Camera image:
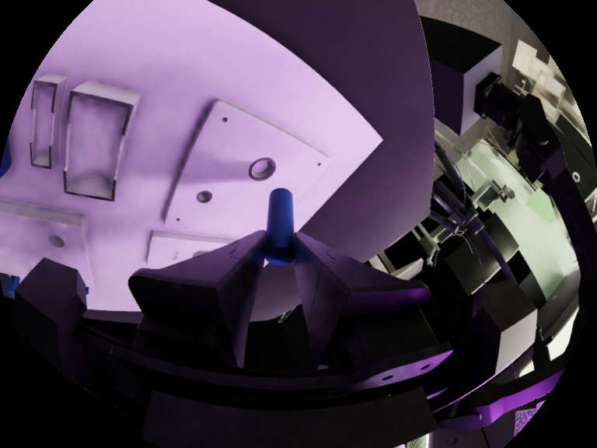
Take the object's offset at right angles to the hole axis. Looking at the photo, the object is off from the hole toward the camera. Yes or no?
No

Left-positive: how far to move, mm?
2.6 mm

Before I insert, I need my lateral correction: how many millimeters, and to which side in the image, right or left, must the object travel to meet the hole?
2.6 mm, left

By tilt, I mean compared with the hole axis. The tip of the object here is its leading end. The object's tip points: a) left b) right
b

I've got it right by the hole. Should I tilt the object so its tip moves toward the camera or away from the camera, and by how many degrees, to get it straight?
Tip toward the camera, 15°

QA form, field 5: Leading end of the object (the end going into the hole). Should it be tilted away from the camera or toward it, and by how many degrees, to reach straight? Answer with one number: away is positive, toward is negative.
-15°
